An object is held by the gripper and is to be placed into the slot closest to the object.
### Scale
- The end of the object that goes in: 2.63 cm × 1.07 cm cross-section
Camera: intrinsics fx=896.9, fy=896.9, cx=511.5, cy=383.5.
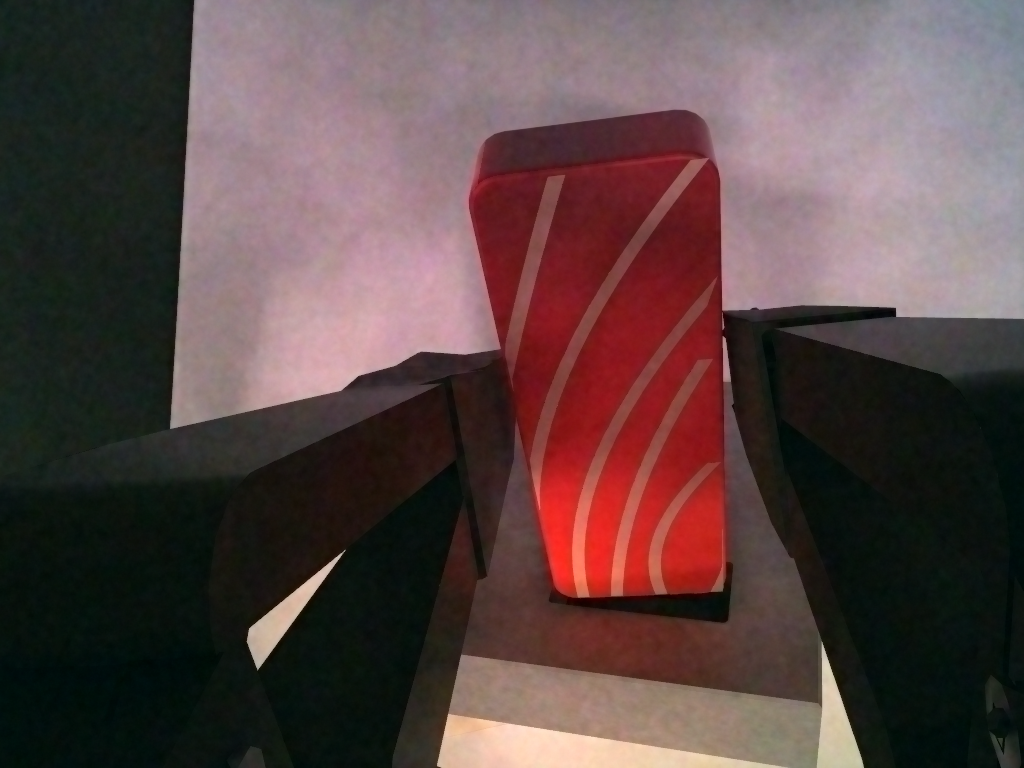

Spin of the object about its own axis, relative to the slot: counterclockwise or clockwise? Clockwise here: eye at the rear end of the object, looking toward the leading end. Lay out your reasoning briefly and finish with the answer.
Across its leading end, its midline runs from [562, 572] to [719, 565]
Matched to the slot, that would run from [564, 561] to [719, 577]
So it's rolled about 10° counterclockwise
Answer: counterclockwise
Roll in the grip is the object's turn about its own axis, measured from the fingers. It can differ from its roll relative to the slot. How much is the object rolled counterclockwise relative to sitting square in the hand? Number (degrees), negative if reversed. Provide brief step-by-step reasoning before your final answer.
Across its leading end, its midline runs from [562, 572] to [719, 565]
Square in the fingers, that would run from [562, 573] to [719, 564]
So it's rolled about 1° clockwise
Answer: -1
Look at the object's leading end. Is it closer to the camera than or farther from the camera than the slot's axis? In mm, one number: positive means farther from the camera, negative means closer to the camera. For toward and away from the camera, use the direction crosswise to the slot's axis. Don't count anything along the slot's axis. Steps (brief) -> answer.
Leading end at [640, 569], slot at [641, 582]
Gap along the axis ≈ 2.4 mm
Pushed straight in, it lands at [640, 579]
Its miss has a component of 2.6 px farther from the camera
Scale that way ≈ 4.71 px/mm
Offset = 2.6 / 4.71 = 0.6 mm
Answer: 0.6
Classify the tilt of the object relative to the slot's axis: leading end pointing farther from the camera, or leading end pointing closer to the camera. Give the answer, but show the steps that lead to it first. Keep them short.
If it were straight, the object would be seen about 43° from end-on
It's seen about 36° from end-on
Its rear end leans 43 - 36 = 7° closer to the camera, so its leading end points farther from the camera
Answer: farther
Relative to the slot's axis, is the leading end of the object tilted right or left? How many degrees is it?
right, 1°
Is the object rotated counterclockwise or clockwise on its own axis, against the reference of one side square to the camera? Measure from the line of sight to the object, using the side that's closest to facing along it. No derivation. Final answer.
clockwise
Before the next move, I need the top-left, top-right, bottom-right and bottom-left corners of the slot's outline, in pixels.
[564, 546], [733, 562], [727, 623], [547, 602]
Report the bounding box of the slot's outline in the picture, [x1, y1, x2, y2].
[547, 546, 733, 623]
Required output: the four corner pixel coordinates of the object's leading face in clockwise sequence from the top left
[563, 546], [716, 538], [723, 594], [561, 600]
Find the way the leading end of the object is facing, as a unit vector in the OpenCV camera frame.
[0.16, 0.74, 0.65]
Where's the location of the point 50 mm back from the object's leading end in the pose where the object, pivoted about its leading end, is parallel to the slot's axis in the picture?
[618, 300]
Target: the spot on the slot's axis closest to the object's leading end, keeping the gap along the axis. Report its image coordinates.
[640, 571]
